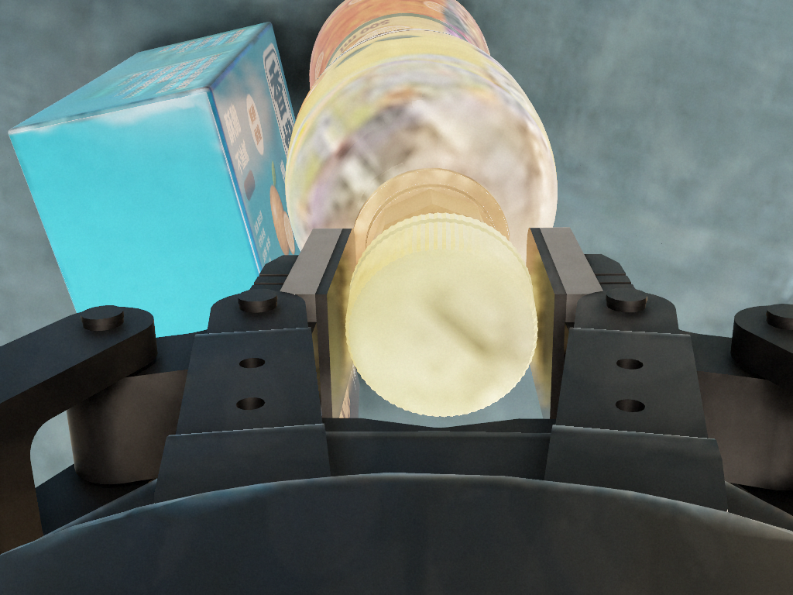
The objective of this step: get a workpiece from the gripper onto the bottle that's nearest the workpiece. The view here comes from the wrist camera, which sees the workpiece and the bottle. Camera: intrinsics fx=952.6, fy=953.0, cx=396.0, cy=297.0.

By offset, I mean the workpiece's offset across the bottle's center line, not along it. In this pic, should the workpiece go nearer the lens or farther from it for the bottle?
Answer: Farther

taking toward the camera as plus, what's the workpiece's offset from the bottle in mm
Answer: +2.7 mm

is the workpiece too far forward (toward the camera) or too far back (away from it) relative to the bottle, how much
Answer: too far forward, 2.7 mm

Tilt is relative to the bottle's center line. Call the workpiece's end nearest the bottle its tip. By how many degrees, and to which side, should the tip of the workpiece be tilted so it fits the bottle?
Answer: 4° to the left
